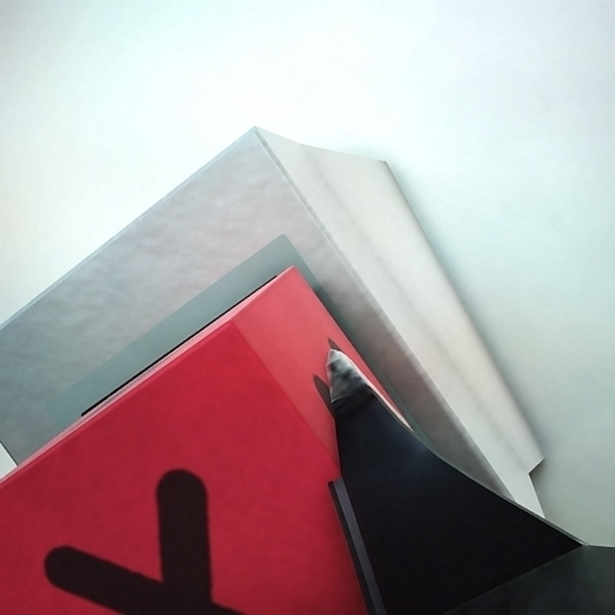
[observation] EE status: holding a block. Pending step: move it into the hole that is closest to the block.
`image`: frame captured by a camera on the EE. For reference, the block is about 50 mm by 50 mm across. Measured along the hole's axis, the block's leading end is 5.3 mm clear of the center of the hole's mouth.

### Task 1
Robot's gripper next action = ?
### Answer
Swing the block's rear end 3° to the left, pivoting on its leading end. Move the block 4.6 mm to the left and 3.3 mm toward the bottom of the picture. Then slide it straight in.

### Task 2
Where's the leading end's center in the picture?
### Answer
(265, 448)

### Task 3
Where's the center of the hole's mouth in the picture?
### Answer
(249, 453)

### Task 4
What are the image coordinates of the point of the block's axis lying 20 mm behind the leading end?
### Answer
(243, 497)

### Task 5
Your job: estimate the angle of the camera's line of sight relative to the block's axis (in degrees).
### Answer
24

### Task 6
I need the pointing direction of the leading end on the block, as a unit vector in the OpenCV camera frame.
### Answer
[0.12, -0.18, 0.98]

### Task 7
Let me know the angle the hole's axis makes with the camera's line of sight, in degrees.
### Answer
26

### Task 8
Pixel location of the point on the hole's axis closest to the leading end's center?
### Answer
(242, 463)

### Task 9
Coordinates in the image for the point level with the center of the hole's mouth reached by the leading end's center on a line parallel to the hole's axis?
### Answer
(272, 438)

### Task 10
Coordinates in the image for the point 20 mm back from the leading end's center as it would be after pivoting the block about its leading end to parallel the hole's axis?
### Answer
(236, 495)
